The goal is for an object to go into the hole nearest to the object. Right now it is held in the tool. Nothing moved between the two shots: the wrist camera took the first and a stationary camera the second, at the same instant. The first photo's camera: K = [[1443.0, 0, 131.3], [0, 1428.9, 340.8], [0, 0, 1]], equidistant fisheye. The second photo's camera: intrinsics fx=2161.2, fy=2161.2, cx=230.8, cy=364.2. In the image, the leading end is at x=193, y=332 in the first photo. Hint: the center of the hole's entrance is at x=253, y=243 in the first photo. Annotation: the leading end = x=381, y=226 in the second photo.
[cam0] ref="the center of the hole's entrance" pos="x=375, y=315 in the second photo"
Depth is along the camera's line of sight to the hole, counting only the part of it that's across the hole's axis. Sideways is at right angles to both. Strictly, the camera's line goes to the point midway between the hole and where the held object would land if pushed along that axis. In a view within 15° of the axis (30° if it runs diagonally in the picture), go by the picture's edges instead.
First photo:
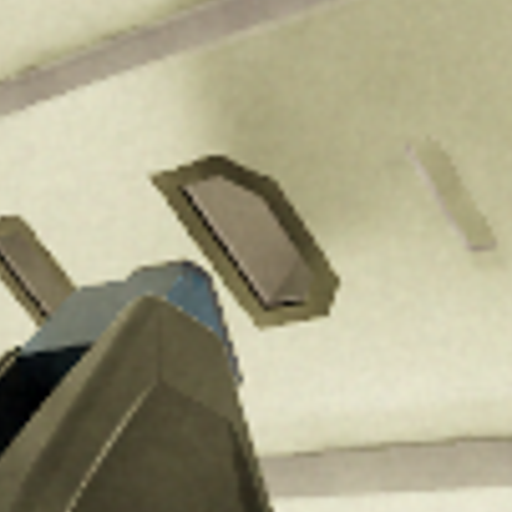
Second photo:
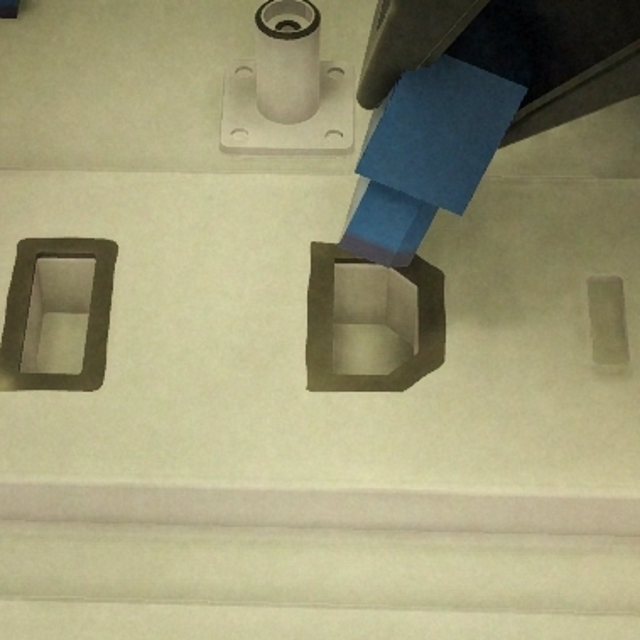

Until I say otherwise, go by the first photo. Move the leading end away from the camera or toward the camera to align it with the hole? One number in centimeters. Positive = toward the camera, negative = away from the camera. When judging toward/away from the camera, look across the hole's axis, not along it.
-0.01
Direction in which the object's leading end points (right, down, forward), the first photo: [0.33, -0.40, 0.85]
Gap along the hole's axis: 1.49 cm
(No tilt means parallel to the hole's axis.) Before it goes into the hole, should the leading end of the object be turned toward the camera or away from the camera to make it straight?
toward
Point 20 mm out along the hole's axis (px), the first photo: x=167, y=365
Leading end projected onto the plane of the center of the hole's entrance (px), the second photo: x=377, y=316
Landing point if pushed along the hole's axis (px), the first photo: x=256, y=244
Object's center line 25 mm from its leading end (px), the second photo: x=472, y=38
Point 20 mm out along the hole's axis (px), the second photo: x=380, y=192
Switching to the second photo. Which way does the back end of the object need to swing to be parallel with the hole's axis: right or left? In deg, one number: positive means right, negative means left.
-21
